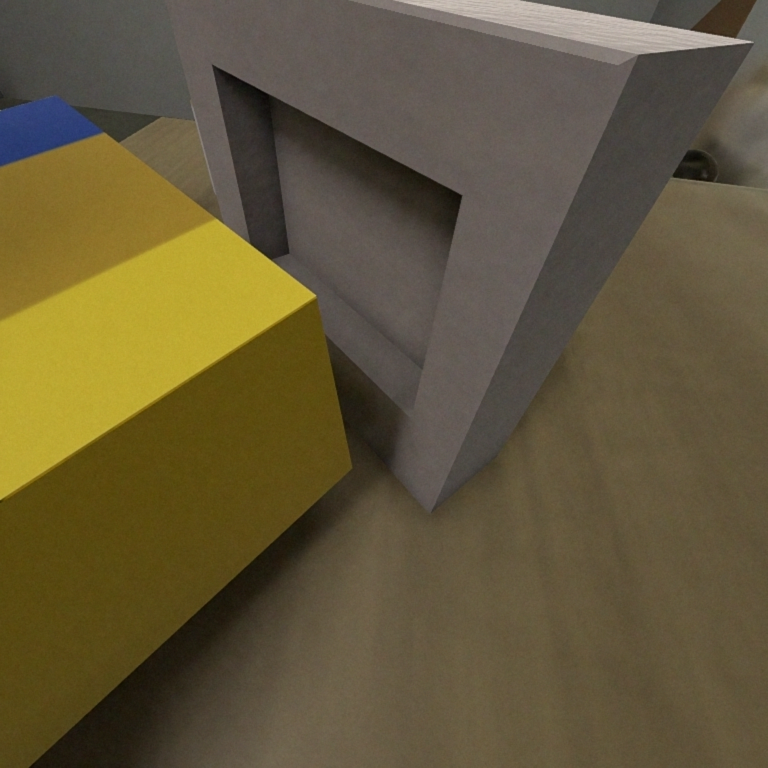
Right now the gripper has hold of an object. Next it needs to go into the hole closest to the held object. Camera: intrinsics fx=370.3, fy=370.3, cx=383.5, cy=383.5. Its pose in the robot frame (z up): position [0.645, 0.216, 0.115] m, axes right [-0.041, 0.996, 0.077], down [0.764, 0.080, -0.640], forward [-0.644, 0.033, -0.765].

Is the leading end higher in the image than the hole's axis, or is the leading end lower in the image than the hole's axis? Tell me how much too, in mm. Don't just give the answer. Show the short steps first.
Leading end at [216, 296], hole at [313, 245]
Gap along the axis ≈ 27.5 mm
Pushed straight in, it lands at [320, 259]
Its miss has a component of 15.6 px toward the bottom of the picture
Scale that way ≈ 4.2 px/mm
Offset = 15.6 / 4.2 = 3.7 mm
Answer: 3.7 mm lower
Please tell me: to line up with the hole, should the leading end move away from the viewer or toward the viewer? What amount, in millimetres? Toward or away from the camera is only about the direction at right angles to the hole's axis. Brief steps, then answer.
Leading end at [216, 296], hole at [313, 245]
Gap along the axis ≈ 27.5 mm
Pushed straight in, it lands at [320, 259]
Its miss has a component of 1.1 px toward the viewer
Scale that way ≈ 1.74 px/mm
Offset = 1.1 / 1.74 = 0.6 mm
Answer: 0.6 mm away
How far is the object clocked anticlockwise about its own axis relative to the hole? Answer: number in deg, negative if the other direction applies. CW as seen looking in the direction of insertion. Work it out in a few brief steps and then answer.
Across its leading end, its midline runs from [150, 167] to [253, 369]
Matched to the hole, that would run from [148, 166] to [254, 370]
So it's rolled about 2° clockwise
Answer: -2
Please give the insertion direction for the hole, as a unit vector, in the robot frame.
[-0.67, 0.74, 0.00]
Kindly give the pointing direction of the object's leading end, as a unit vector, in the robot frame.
[-0.73, 0.67, 0.14]
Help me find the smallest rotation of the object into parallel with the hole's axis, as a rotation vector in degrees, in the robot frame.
[-6, -5, -6]
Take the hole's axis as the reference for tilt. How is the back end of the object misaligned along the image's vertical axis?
Tilted down
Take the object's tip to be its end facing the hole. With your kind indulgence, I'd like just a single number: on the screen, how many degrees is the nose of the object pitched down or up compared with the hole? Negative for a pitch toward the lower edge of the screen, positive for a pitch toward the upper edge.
+10°
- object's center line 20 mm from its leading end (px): [129, 346]
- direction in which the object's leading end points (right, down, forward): [0.70, -0.59, 0.39]
